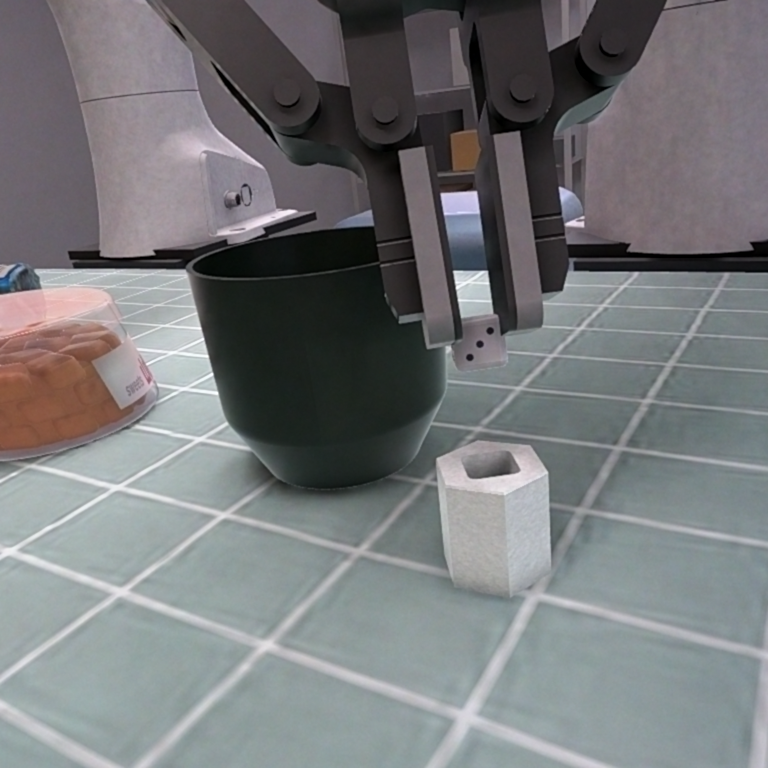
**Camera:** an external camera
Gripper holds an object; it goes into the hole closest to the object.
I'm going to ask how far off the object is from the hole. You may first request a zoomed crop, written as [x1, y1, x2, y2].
[270, 250, 560, 540]
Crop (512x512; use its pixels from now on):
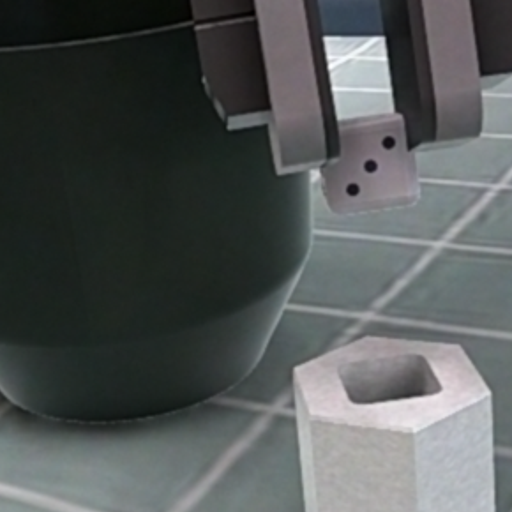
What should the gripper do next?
Tilt the object's back end 4° right and 14° to the near side, pivoting on its lower end. Roll it 5° counterclockwise, as seen from its back end. Shift the object 1 mm right and 2 mm to the near side. Then push it straight in.
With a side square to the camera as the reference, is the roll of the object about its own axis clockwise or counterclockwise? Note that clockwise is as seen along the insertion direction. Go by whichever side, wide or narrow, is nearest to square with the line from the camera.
Counterclockwise
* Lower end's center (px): (372, 208)
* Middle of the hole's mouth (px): (388, 378)
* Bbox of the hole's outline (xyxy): [333, 351, 446, 406]
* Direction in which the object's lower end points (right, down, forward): [0.15, 0.98, 0.12]
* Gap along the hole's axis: 23 mm
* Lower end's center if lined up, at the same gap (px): (377, 212)
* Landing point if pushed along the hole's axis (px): (382, 373)
